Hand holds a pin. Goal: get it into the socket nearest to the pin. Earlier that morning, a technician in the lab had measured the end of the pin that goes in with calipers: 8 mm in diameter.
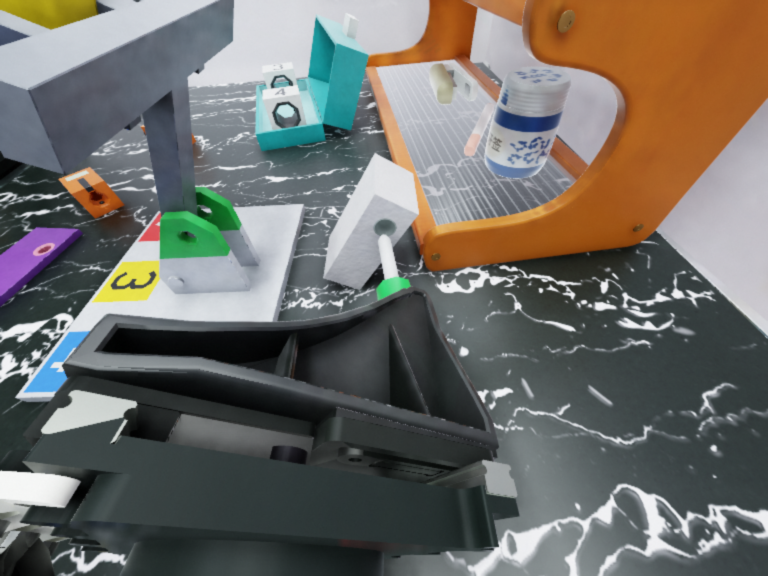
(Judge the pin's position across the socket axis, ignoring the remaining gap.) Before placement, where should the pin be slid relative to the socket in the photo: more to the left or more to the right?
It should be slid more to the right.

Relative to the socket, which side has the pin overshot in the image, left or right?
Left

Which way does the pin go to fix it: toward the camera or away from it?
Toward the camera, 4.4 mm.

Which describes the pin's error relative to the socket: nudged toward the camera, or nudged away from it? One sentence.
It's nudged away from the camera.

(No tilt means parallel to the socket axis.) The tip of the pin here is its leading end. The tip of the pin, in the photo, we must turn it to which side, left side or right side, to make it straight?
right
